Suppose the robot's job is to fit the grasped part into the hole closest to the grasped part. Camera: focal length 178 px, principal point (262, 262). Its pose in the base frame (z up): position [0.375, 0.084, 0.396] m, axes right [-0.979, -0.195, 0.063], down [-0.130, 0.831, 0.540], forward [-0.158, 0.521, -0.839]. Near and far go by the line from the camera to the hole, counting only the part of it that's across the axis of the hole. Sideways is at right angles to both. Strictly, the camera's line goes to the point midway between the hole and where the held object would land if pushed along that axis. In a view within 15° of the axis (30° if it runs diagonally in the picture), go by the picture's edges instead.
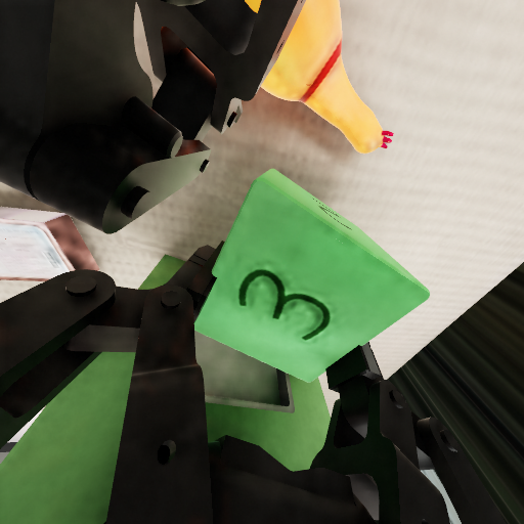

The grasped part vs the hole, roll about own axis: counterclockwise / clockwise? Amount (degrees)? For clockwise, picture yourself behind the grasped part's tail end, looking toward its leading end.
9.8° clockwise

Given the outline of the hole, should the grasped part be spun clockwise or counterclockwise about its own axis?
Counterclockwise

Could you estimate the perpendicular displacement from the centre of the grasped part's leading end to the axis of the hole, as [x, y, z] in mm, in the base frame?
[2.8, -0.8, 4.9]

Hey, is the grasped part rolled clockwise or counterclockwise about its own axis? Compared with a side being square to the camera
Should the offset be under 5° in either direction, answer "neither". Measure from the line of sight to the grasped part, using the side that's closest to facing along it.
Counterclockwise

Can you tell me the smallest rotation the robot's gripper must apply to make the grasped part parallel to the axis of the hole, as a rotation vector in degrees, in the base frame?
[2, -1, 3]

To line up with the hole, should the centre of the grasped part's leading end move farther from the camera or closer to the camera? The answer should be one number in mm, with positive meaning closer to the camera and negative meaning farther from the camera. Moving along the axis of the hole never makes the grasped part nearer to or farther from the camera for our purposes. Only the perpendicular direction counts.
+6

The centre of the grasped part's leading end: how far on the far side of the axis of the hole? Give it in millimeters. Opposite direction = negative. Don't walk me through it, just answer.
+6

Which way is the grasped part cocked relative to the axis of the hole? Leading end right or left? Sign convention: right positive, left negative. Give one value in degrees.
-4.2

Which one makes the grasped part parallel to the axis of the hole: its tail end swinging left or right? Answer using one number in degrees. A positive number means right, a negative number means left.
-4.2

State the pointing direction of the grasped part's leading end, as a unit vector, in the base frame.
[0.33, 0.94, -0.04]
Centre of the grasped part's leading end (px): (259, 308)
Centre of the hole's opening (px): (237, 340)
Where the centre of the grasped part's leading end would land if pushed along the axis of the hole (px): (241, 335)
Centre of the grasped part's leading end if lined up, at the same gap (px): (256, 313)
